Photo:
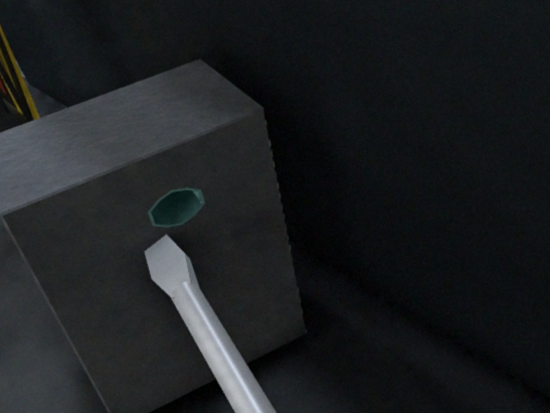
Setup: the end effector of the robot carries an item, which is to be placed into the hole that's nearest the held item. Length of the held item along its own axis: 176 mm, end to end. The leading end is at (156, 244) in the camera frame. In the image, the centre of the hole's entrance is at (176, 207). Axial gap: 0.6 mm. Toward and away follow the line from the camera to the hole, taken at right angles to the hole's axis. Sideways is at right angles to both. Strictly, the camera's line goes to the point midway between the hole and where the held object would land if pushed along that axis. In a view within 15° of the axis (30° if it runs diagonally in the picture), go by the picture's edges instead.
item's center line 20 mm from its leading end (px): (201, 321)
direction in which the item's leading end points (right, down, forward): [-0.45, -0.58, 0.68]
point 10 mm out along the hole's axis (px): (195, 235)
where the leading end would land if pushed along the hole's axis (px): (155, 242)
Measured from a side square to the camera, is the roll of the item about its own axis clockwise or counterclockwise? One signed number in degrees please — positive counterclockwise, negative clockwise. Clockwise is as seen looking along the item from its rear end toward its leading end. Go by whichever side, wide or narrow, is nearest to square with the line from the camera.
11
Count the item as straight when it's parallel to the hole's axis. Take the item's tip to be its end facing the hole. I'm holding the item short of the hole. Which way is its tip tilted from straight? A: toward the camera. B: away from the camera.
A
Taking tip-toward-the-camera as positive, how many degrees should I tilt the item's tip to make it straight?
-10 degrees
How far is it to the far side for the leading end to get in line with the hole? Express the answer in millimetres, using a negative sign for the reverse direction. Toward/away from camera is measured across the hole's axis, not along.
-4
